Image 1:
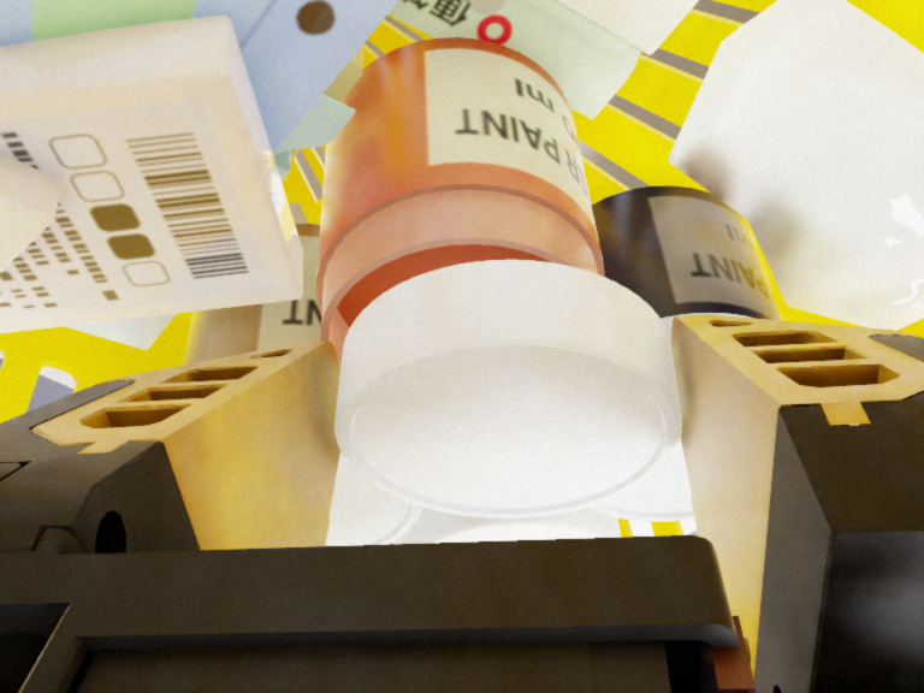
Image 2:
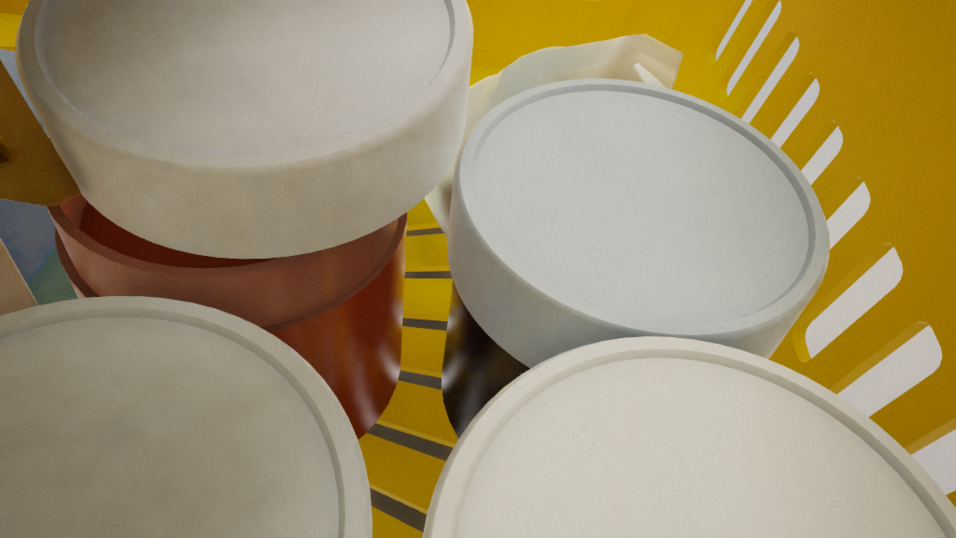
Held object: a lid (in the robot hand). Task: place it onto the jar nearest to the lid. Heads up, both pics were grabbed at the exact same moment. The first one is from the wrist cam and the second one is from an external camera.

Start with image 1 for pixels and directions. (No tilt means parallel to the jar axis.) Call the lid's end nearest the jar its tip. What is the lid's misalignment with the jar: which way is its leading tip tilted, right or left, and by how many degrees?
Right, 4 degrees
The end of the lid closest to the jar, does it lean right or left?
It leans right.
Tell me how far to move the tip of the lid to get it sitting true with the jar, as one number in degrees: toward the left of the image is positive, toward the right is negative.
4°
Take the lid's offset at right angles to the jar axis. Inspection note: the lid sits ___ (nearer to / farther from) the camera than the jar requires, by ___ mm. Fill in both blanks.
Farther from, 1.2 mm
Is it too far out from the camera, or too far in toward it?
Too far out from the camera, 1.2 mm.
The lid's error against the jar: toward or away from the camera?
Away
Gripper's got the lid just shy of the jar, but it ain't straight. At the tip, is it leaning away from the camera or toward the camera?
Toward
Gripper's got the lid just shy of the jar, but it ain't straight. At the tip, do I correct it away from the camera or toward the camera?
Away
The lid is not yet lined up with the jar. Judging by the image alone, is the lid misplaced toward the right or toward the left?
Toward the right
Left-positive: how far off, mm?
-6.6 mm
